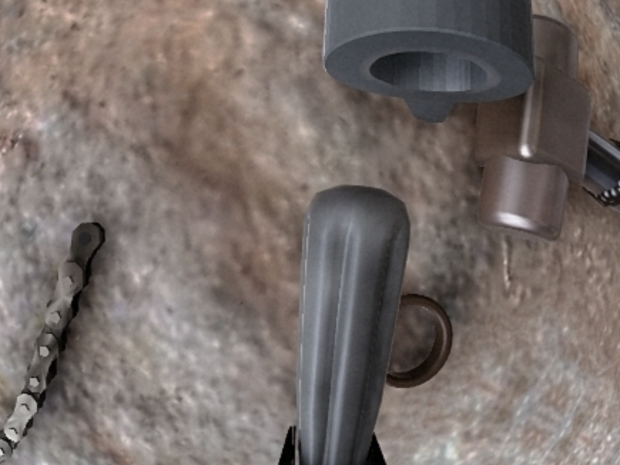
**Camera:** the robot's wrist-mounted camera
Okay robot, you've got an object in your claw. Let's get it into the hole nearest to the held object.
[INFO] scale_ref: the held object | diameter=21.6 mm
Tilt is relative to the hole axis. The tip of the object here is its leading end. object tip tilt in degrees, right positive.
3
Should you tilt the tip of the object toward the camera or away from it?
toward
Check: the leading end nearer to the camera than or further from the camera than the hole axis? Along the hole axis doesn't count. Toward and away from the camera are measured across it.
Nearer
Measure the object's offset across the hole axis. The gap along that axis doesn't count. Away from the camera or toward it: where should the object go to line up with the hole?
Away from it
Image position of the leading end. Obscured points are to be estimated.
[361, 188]
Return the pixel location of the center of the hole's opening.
[428, 73]
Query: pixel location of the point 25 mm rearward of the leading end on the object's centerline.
[348, 307]
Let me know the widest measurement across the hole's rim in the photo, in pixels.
120
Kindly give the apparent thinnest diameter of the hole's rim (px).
39
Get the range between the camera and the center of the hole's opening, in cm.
9.2 cm
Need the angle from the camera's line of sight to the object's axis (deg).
84
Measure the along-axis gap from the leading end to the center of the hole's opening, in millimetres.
27.9
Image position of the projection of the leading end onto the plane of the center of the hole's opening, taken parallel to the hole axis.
[366, 60]
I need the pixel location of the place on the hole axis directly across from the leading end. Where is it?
[423, 194]
